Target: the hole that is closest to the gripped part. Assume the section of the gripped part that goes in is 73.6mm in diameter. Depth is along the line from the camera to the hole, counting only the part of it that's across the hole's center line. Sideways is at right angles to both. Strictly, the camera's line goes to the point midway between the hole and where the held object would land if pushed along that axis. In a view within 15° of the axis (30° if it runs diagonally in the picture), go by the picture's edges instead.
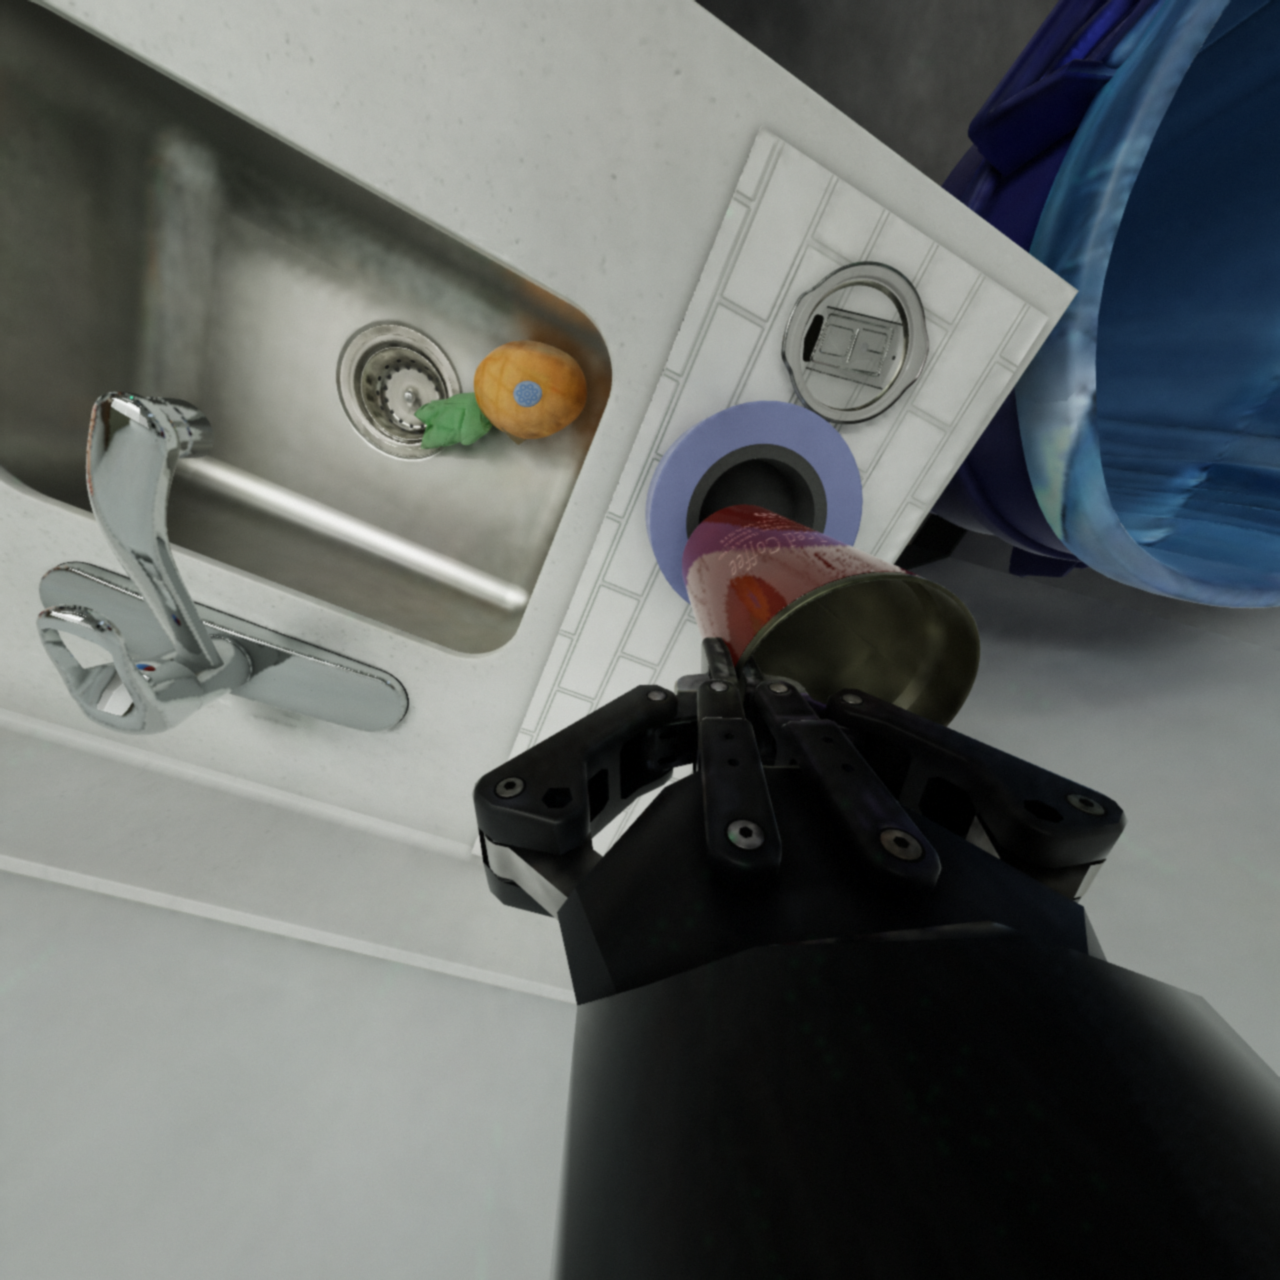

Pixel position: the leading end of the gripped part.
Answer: (736, 561)
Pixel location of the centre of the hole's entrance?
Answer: (756, 521)
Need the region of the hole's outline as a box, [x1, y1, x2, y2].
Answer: [698, 458, 814, 578]
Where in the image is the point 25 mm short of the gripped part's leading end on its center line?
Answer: (748, 575)
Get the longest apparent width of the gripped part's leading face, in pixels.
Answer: 116
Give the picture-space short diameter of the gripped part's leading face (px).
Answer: 101
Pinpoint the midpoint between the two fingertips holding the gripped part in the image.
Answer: (721, 659)
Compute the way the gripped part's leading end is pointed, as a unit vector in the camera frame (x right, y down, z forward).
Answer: [-0.10, -0.48, 0.87]
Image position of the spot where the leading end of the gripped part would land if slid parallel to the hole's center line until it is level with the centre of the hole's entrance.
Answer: (730, 555)
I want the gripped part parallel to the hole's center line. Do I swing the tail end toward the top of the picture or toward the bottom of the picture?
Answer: up
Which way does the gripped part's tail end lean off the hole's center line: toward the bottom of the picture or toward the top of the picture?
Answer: down
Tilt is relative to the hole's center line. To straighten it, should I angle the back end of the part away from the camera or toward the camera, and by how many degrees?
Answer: Toward the camera, 6 degrees
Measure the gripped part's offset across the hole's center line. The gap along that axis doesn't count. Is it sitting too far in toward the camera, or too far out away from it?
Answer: Too far in toward the camera
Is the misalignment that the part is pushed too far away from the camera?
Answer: No
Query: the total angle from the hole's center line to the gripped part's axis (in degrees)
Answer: 8
